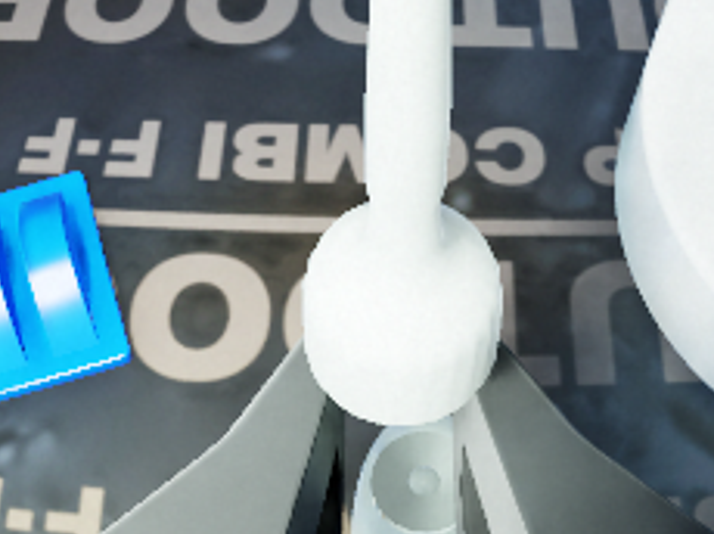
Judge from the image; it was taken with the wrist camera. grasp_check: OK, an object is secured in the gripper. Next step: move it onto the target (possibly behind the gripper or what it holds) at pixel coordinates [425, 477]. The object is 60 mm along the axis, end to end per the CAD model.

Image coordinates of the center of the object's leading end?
(401, 338)
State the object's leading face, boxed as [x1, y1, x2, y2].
[304, 255, 498, 427]
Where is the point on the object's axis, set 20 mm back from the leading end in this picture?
(404, 224)
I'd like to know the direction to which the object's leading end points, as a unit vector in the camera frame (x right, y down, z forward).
[-0.01, 0.65, 0.76]
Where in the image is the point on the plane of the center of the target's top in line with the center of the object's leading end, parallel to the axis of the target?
(393, 451)
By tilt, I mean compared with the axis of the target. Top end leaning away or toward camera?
away
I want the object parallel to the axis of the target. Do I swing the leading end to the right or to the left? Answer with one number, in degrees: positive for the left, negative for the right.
1
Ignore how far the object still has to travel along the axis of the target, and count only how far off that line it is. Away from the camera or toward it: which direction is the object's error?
Away from the camera.
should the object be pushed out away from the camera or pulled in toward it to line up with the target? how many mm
pulled in toward the camera, 3 mm
